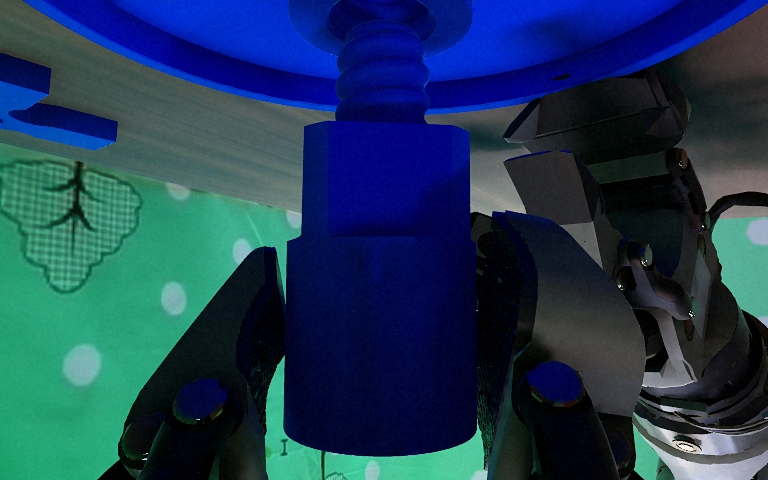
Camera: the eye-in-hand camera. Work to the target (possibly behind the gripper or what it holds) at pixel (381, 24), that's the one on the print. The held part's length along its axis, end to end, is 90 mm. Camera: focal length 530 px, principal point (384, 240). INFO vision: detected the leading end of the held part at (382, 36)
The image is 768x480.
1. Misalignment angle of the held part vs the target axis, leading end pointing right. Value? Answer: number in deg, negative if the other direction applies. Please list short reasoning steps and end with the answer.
Leading end at (382, 36)
50 mm back along its center line: (381, 246)
If it were straight, that would be at (376, 245)
The difference has a component of 4.6 px right
At about 4.37 px/mm, that's 4.6 / 4.37 = 1.1 mm
Its tail end leans asin(1.1 / 50) = 1° that way, so its leading end points left
Answer: -1

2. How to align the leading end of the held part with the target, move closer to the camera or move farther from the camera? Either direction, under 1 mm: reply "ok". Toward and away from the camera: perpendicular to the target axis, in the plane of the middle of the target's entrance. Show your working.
Leading end at (382, 36), target at (381, 24)
Gap along the axis ≈ 3.2 mm
Pushed straight in, it lands at (383, 23)
Its miss has a component of 1.1 px closer to the camera
Scale that way ≈ 2.17 px/mm
Offset = 1.1 / 2.17 = 0.5 mm
Answer: ok

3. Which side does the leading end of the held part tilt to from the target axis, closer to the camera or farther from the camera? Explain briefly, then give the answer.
If it were straight, the held part would be seen about 62° from end-on
It's seen about 65° from end-on
Its tail end leans 65 - 62 = 3° farther from the camera, so its leading end points closer to the camera
Answer: Closer
